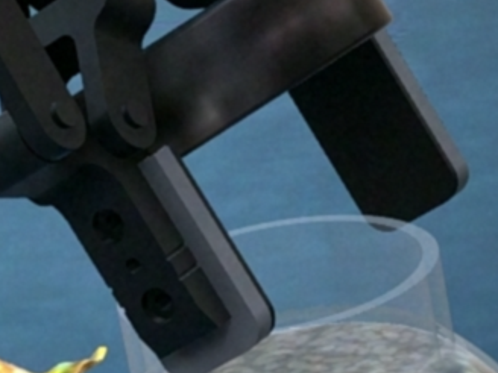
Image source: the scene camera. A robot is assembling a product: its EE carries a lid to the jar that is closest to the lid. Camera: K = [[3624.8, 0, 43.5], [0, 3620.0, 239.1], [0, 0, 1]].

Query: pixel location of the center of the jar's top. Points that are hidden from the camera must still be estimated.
(277, 275)
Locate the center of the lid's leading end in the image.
(242, 117)
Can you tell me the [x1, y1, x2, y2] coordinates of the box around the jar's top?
[117, 214, 439, 340]
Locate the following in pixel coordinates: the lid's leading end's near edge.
(225, 131)
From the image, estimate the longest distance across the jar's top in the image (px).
326
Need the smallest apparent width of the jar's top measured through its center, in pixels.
112
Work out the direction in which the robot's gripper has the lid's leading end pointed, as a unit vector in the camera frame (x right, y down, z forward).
[0.54, 0.84, 0.01]
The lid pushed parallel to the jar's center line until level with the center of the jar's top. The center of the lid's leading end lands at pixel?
(272, 276)
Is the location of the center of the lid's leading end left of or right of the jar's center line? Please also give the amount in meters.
0.0008 m left
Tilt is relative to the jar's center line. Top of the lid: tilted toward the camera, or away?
Away
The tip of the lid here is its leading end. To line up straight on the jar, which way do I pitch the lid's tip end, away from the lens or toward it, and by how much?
Away from the lens, 17°
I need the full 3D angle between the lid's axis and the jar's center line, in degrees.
27
